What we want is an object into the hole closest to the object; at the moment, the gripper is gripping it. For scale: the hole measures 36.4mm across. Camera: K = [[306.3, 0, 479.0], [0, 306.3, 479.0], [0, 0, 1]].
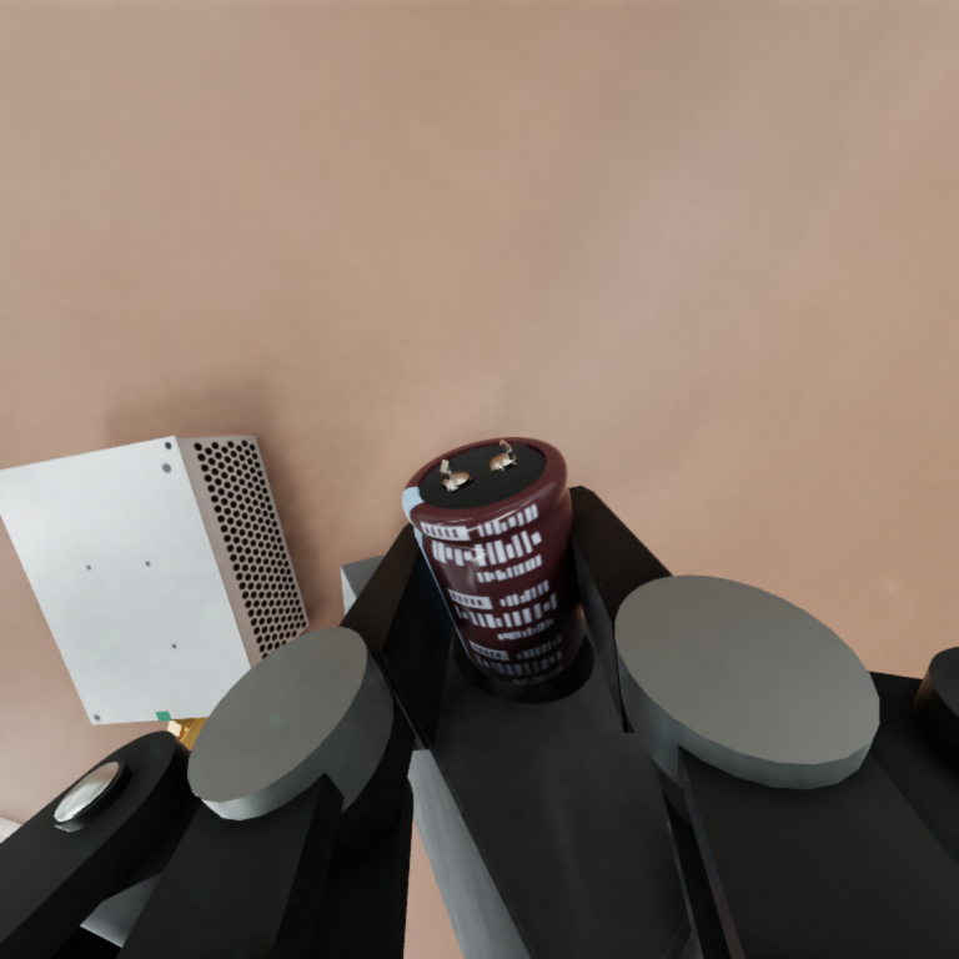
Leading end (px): x=521, y=622
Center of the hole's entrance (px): x=521, y=642
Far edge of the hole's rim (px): x=521, y=603
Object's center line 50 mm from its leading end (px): x=475, y=451
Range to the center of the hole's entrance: 9.3 cm
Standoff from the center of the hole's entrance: 5.8 mm
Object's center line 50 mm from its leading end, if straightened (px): x=524, y=428
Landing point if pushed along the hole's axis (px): x=521, y=641
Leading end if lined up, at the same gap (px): x=521, y=622
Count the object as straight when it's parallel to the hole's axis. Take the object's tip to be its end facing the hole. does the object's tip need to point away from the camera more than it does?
no
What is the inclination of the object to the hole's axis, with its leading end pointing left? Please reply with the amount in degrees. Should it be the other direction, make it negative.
-10
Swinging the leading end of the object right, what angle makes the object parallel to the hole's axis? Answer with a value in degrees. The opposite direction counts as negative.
-10
